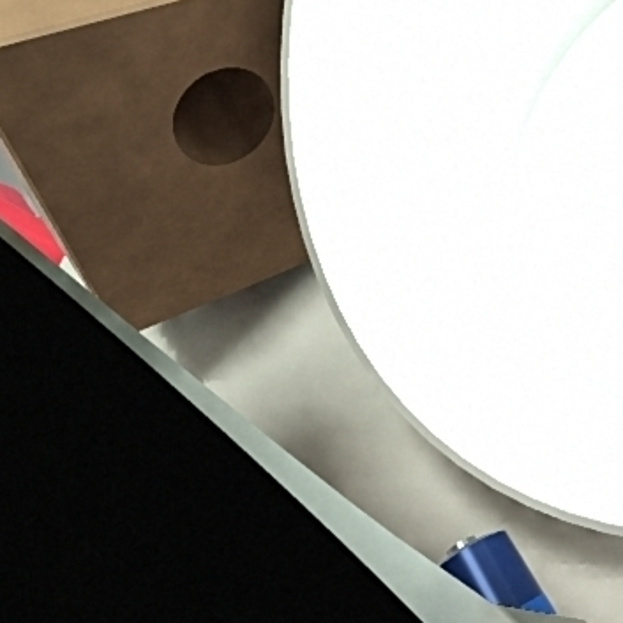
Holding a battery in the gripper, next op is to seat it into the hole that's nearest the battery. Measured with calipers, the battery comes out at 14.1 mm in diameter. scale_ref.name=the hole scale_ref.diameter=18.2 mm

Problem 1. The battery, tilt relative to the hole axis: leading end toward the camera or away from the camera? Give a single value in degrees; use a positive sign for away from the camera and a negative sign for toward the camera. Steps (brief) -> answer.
If it were straight, the battery would be seen about 86° from end-on
It's seen about 80° from end-on
Its rear end leans 86 - 80 = 6° toward the camera, so its leading end points away from the camera
Answer: 6
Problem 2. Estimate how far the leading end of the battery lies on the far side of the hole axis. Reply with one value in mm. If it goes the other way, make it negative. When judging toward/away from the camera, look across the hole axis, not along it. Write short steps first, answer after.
Leading end at (460, 544), hole at (225, 119)
Gap along the axis ≈ 82.3 mm
Pushed straight in, it lands at (177, 109)
Its miss has a component of 34.8 px toward the camera
Scale that way ≈ 5.26 px/mm
Offset = 34.8 / 5.26 = 6.6 mm
Answer: -6.6
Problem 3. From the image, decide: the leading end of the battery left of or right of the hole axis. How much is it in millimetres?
Left, 5.7 mm
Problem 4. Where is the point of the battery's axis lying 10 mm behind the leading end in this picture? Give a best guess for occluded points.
(494, 599)
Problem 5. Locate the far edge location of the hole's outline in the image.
(247, 155)
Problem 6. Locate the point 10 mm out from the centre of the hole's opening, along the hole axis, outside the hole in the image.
(257, 168)
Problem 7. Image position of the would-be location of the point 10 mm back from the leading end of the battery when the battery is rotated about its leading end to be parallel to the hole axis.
(495, 598)
